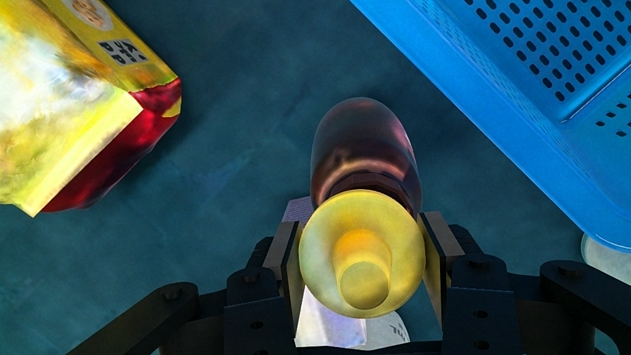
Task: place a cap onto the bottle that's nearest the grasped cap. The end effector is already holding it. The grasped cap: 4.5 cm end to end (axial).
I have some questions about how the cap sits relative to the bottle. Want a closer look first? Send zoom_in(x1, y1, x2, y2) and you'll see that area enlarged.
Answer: zoom_in(220, 65, 510, 355)
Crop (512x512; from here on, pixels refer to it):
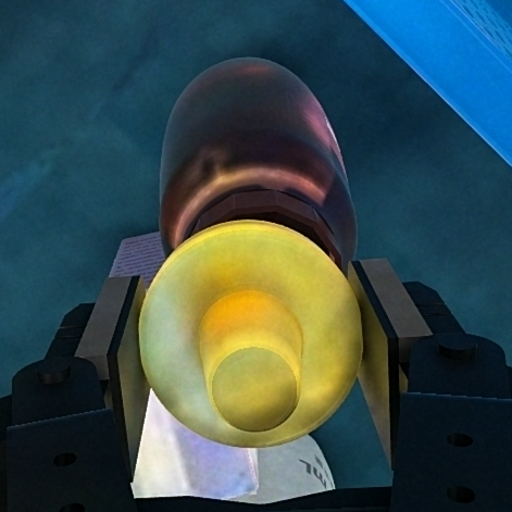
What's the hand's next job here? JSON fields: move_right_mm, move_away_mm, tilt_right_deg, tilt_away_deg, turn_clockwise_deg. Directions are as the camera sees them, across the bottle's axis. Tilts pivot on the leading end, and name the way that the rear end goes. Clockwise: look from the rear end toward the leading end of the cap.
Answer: {"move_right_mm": 3.4, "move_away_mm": -2.0, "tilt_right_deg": -1, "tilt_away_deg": 14, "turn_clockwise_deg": 0}
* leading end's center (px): [248, 322]
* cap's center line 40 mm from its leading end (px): [253, 380]
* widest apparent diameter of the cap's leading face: 207 px
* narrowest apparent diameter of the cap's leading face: 202 px
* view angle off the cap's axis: 12°
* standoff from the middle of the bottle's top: 15 mm
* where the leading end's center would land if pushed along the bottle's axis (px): [246, 291]
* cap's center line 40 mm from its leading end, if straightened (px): [253, 442]
